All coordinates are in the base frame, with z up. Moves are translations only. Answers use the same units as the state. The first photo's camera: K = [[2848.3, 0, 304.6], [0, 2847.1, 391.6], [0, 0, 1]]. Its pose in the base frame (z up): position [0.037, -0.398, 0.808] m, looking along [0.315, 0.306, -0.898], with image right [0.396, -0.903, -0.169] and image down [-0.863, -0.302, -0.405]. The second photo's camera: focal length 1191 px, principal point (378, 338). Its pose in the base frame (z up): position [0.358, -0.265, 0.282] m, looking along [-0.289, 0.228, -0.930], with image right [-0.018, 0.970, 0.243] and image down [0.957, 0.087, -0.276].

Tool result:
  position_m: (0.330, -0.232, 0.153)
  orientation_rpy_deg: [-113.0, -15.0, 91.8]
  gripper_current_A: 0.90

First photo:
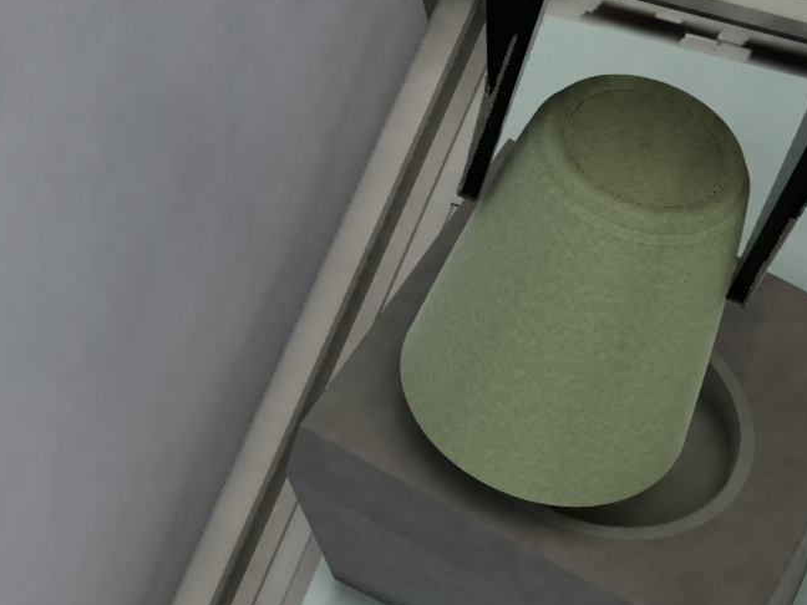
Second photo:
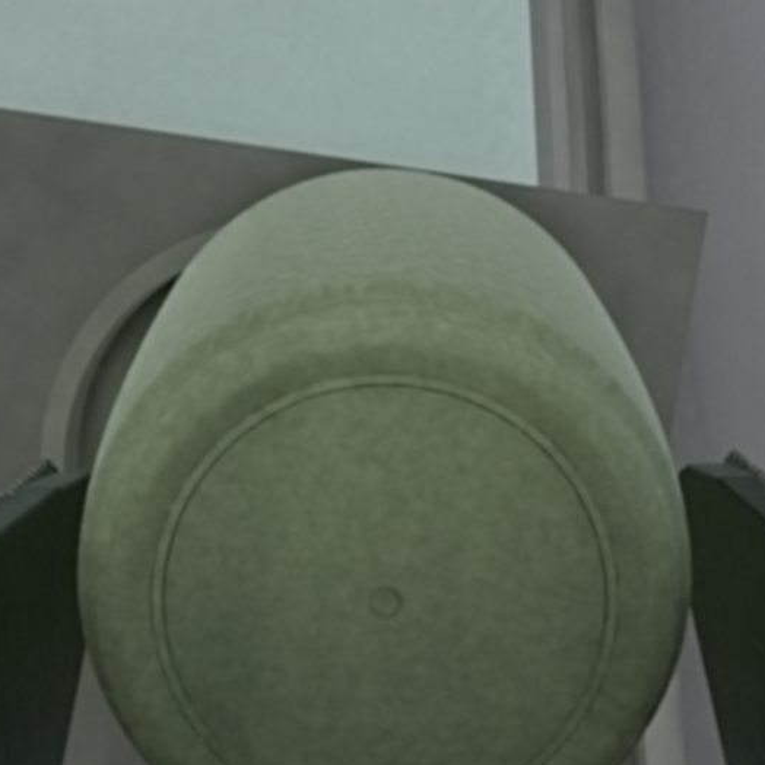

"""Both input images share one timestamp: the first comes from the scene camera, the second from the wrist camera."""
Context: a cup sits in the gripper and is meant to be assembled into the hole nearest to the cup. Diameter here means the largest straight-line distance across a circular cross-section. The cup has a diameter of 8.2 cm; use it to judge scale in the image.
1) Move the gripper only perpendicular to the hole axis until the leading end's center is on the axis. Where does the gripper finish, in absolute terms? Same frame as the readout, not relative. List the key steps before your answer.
Now at (0.330, -0.232, 0.153)
Move by (0.012, -0.014, -0.008)
x: 0.330 + 0.012 = 0.342
y: -0.232 - 0.014 = -0.246
z: 0.153 - 0.008 = 0.145
Answer: (0.342, -0.246, 0.145)
